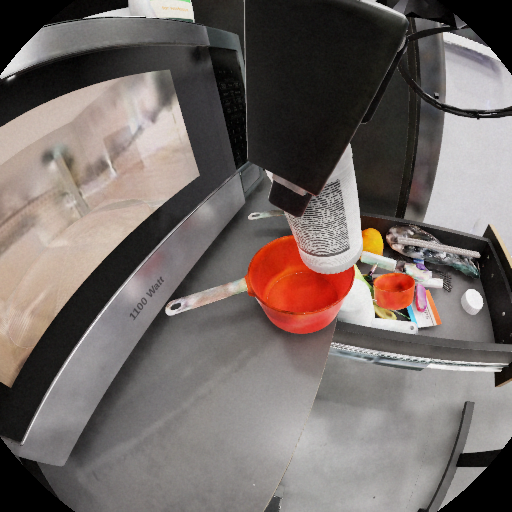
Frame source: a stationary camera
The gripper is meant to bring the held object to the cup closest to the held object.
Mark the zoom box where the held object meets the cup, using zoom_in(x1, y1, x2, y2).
zoom_in(160, 110, 420, 370)
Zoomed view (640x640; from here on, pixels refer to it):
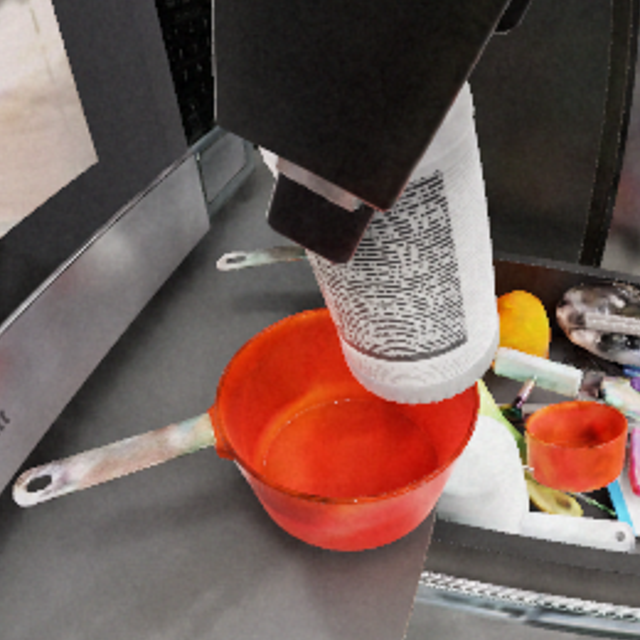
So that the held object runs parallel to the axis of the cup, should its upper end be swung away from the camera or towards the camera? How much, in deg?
Away, 6°
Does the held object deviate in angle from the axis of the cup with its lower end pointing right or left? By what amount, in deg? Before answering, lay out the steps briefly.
Lower end at (422, 345)
50 mm back along its center line: (395, 226)
If it were straight, that would be at (430, 214)
The difference has a component of 36.2 px left
At about 3.53 px/mm, that's 36.2 / 3.53 = 10.3 mm
Its upper end leans asin(10.3 / 50) = 12° that way, so its lower end points right
Final answer: Right, 12°
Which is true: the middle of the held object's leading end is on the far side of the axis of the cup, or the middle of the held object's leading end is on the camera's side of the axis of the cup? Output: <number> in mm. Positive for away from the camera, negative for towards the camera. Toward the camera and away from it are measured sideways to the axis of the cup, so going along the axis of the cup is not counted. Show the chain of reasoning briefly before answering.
Lower end at (422, 345), cup at (345, 388)
Gap along the axis ≈ 13.4 mm
Pushed straight in, it lands at (420, 372)
Its miss has a component of 18.2 px away from the camera
Scale that way ≈ 2.06 px/mm
Offset = 18.2 / 2.06 = 8.8 mm
Final answer: 8.8
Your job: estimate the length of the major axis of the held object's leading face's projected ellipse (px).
146 px
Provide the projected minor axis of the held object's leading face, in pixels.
111 px
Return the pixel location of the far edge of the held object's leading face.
(418, 293)
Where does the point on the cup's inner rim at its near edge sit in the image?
(332, 499)
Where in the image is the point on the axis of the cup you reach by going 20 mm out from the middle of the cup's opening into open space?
(344, 346)
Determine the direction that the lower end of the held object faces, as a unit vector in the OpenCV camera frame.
[0.39, 0.63, 0.67]
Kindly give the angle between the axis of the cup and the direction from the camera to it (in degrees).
43°
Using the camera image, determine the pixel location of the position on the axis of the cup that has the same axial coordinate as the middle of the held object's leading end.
(344, 361)
